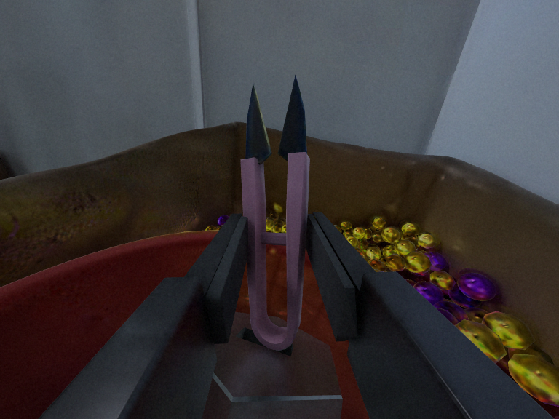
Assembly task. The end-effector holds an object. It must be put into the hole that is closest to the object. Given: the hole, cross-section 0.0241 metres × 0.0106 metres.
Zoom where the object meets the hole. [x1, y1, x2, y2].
[120, 129, 410, 419]
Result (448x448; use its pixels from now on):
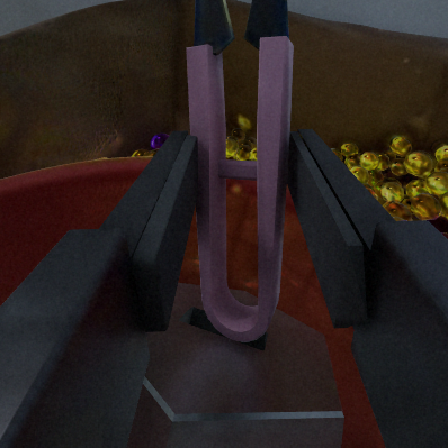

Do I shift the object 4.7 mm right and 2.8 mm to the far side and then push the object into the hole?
No. That move goes the wrong way. Tilt the object's back end 12° right and 16° to the far side, pivoting on its leading end. Twist it 9° counterclockwise, as seen from its back end. Shift the object 4.7 mm left and 2.8 mm to the far side. Then guide it straight in.

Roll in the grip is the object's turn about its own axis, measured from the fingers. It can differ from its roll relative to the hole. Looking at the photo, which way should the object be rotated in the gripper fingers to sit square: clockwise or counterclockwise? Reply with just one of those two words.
counterclockwise

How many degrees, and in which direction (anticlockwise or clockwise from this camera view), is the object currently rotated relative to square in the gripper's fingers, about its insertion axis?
22°, clockwise
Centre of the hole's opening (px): (224, 326)
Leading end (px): (241, 328)
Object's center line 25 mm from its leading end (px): (240, 237)
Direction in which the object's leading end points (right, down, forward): [0.01, 1.00, 0.01]
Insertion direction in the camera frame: [-0.22, 0.94, -0.24]
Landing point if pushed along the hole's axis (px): (239, 336)
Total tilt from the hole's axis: 20°
